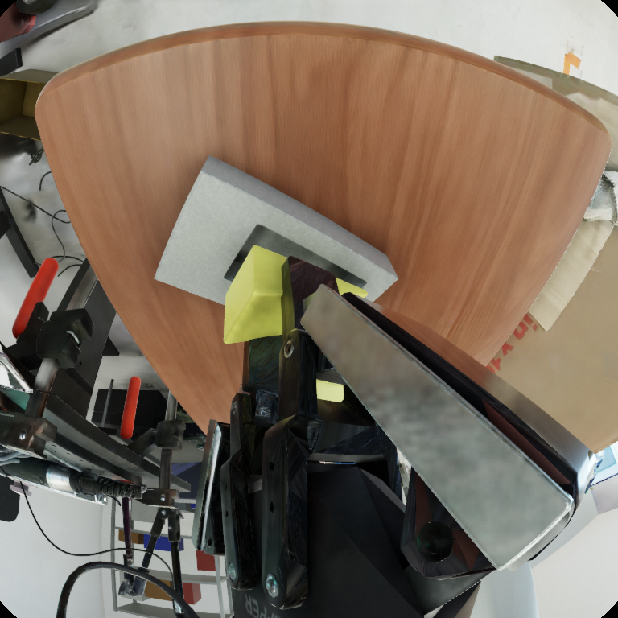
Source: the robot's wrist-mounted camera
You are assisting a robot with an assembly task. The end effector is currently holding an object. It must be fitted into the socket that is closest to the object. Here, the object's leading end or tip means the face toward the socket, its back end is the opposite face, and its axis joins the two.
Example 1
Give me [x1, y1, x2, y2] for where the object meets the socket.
[170, 170, 430, 430]
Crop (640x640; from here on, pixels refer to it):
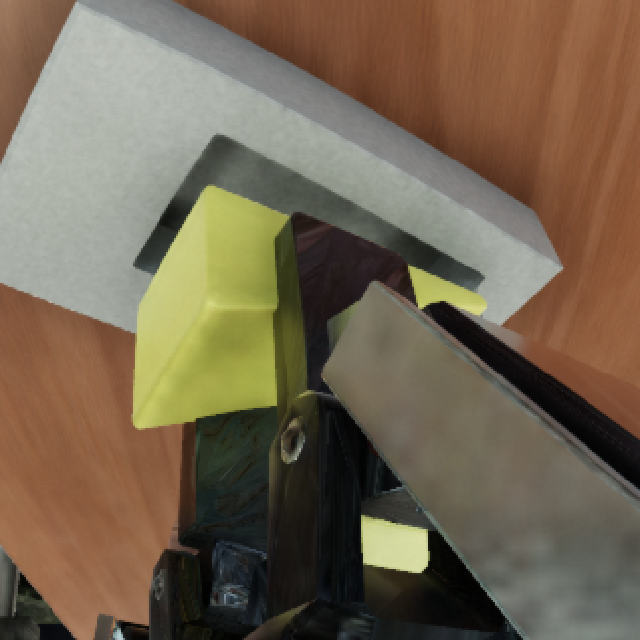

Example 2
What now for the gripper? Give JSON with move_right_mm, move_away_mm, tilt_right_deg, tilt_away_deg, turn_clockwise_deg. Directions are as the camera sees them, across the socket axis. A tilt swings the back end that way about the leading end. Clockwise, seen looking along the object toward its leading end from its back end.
{"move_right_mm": 0.5, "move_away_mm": 0.7, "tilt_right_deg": -2, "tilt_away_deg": -2, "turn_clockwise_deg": 3}
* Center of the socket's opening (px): (317, 268)
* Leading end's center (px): (319, 297)
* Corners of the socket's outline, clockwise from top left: (216, 131), (490, 274), (390, 369), (130, 266)
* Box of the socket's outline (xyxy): [130, 131, 490, 369]
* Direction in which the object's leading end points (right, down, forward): [-0.16, -0.75, 0.65]
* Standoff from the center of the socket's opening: 8.8 mm
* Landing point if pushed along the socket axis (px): (314, 266)
